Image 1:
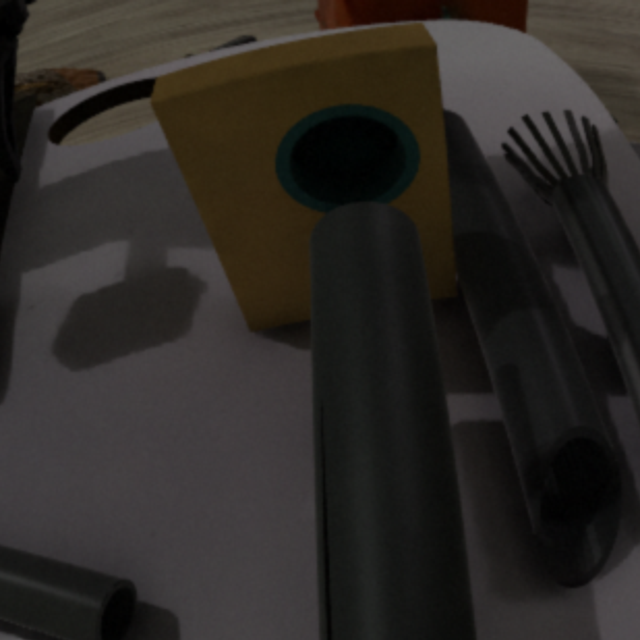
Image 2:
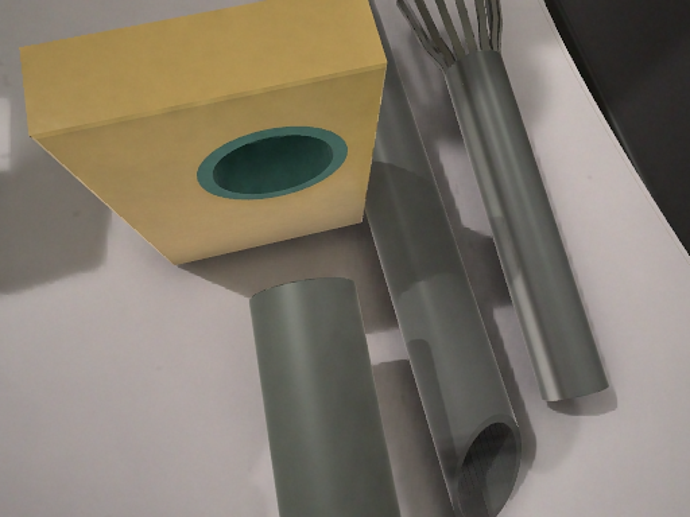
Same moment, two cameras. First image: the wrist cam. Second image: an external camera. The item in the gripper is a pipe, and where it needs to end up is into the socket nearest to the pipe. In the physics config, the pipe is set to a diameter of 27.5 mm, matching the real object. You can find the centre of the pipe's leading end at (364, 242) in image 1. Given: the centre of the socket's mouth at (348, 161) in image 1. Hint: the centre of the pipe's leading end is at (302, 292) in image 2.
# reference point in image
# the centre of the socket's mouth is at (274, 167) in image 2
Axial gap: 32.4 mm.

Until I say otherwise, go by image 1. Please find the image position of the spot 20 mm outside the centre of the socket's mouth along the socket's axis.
(355, 196)
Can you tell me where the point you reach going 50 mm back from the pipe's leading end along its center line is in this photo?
(377, 376)
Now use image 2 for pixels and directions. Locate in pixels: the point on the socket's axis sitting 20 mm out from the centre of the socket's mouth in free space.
(290, 238)
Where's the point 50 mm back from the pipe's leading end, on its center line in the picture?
(337, 499)
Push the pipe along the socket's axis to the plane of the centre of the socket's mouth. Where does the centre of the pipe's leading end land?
(276, 179)
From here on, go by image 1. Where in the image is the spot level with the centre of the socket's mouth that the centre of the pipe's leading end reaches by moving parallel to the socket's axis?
(351, 182)
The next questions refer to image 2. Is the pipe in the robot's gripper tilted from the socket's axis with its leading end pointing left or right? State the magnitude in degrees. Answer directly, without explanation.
right, 3°
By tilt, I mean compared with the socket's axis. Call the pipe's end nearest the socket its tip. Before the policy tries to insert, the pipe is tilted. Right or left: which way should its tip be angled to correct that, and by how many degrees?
Left, 3 degrees
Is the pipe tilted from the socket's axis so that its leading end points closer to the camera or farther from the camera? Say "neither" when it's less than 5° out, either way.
neither
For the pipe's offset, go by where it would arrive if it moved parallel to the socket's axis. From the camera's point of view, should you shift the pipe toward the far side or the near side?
The near side
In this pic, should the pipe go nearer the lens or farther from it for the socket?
Nearer
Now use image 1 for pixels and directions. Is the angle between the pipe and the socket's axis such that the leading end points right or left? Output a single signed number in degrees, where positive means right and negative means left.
3
